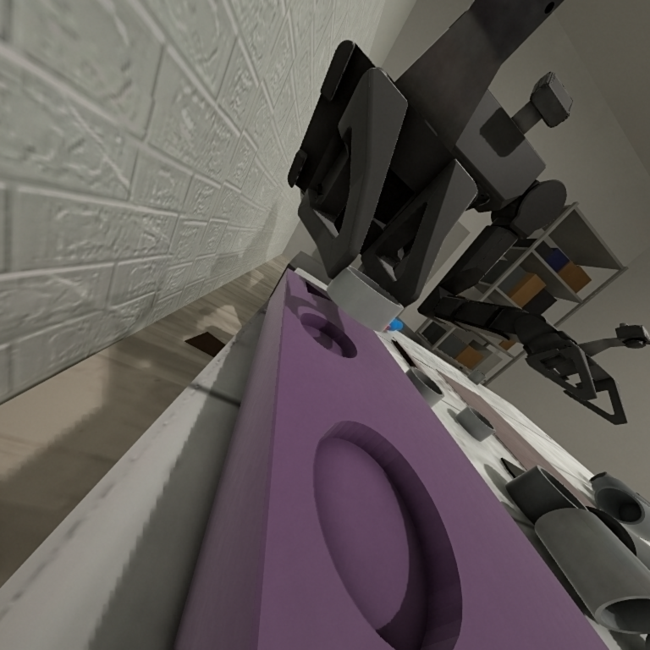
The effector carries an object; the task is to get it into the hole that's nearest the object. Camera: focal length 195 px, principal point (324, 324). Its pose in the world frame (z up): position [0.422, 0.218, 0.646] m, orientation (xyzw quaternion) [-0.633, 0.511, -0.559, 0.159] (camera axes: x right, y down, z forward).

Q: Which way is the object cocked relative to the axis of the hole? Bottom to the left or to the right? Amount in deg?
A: 1° left

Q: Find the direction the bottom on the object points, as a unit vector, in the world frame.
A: [0.07, -0.01, -1.00]

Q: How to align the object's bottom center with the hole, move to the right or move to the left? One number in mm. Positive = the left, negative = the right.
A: 2

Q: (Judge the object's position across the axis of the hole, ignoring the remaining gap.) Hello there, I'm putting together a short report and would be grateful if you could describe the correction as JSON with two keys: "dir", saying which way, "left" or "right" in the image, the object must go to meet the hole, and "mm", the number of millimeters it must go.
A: {"dir": "left", "mm": 2}

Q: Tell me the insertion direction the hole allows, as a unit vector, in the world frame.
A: [0.00, 0.00, -1.00]

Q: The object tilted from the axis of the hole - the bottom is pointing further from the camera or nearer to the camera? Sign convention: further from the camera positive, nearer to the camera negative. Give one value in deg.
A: 4

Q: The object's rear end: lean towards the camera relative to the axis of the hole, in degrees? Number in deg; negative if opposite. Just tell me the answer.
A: 4
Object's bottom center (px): (355, 308)
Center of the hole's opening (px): (329, 333)
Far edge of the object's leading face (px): (359, 302)
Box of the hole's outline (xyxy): [300, 312, 357, 358]
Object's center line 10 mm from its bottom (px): (371, 287)
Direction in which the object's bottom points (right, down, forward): [-0.55, 0.74, 0.39]
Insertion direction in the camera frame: [-0.55, 0.77, 0.32]
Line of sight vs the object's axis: 77°

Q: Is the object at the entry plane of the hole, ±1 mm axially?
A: No
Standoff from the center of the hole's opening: 15 mm
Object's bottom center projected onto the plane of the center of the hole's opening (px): (334, 336)
